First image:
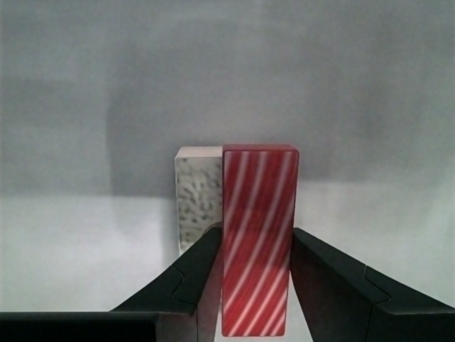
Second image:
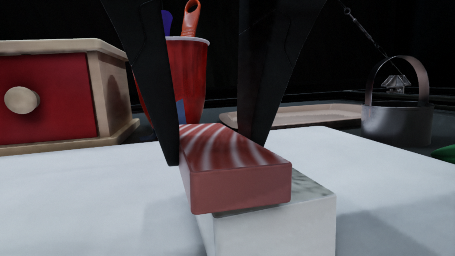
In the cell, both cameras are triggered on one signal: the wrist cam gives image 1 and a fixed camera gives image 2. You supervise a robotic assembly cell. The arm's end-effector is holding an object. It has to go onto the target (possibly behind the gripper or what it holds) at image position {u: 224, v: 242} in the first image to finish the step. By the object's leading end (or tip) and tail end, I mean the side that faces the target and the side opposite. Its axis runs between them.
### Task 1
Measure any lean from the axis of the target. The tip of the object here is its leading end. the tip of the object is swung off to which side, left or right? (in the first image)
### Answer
right

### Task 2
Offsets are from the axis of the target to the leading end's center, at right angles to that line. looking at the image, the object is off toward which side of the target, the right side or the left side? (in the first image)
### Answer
the right side

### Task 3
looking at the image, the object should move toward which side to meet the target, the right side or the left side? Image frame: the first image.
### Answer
the left side
